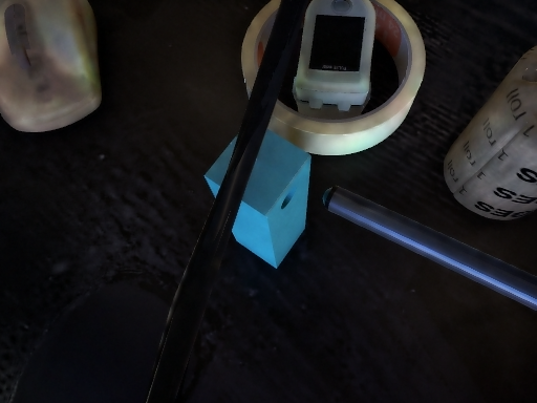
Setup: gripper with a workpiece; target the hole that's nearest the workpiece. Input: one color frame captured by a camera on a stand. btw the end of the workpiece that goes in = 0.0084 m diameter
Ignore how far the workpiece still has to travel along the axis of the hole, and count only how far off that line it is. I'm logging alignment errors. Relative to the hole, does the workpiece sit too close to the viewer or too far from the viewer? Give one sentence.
It sits too close to the viewer.

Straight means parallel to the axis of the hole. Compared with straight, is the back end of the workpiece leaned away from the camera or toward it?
Toward the camera

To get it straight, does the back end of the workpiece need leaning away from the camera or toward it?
Away from the camera

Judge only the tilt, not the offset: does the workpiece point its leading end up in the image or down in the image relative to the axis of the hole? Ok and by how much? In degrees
Down, 7°

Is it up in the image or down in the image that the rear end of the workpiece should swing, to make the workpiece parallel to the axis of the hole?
Down

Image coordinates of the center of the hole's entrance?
[288, 197]

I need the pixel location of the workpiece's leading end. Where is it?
[324, 194]

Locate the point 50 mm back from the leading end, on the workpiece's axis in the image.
[480, 266]

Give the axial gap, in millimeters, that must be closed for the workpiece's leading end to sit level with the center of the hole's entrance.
9.9 mm

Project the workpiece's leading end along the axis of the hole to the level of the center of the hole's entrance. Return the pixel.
[298, 178]

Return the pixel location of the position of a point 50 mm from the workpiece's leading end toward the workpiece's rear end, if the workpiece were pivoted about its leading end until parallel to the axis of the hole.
[466, 283]

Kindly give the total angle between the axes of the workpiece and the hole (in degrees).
9°

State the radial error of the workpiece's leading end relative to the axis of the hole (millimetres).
8.0 mm
